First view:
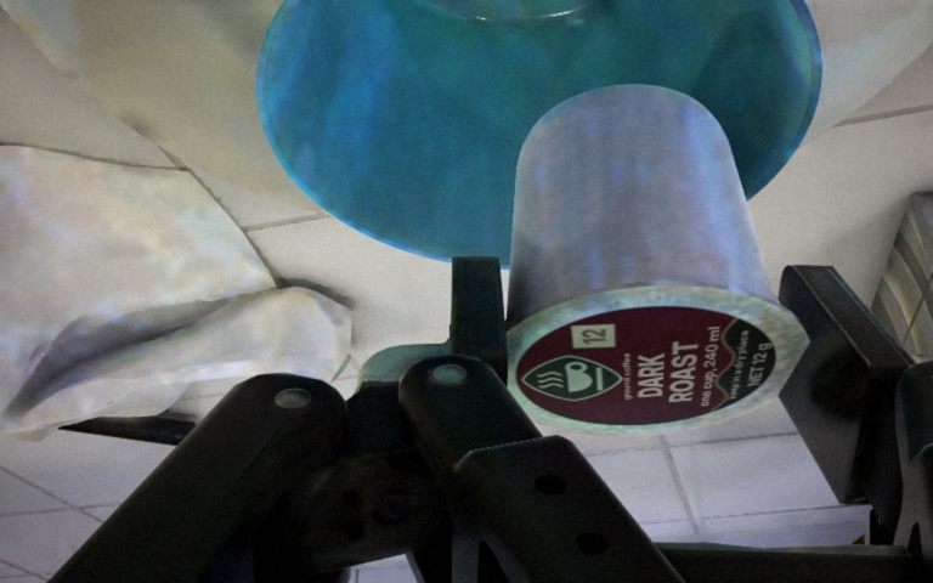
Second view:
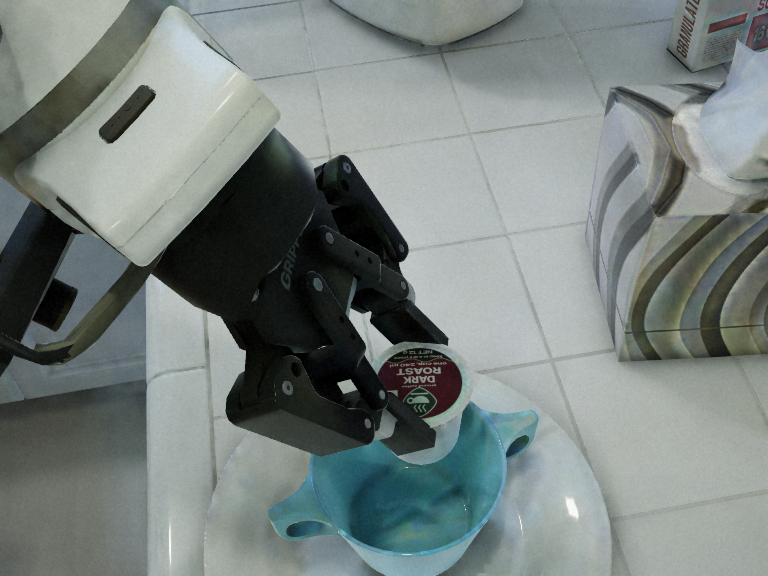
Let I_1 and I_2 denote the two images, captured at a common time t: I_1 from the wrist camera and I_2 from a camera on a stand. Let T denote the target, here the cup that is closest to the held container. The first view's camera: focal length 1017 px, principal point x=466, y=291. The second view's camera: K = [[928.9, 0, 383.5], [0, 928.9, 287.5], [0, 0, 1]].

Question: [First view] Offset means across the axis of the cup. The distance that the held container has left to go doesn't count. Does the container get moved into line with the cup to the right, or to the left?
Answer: left

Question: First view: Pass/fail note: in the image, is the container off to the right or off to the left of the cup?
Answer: Off to the right

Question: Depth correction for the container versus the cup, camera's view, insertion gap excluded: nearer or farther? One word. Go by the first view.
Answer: nearer
